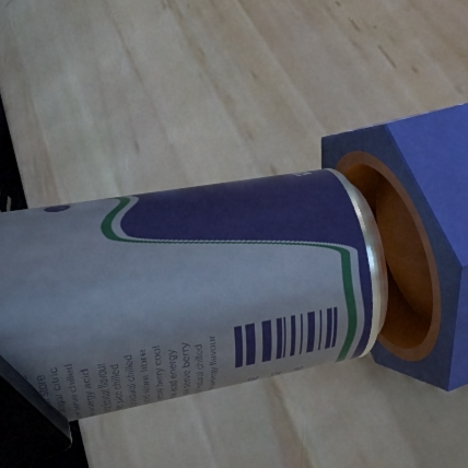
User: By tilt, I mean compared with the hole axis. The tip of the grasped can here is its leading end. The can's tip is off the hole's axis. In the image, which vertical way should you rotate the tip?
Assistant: Up

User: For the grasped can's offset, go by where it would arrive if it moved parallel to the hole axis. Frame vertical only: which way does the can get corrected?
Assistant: Toward the bottom

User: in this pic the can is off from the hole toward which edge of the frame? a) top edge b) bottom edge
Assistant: a

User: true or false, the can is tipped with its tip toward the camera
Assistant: true

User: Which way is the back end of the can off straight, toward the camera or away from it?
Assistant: Away from the camera, by 3°.

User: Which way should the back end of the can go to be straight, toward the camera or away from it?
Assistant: Toward the camera, by 3°.

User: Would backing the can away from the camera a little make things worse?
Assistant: No
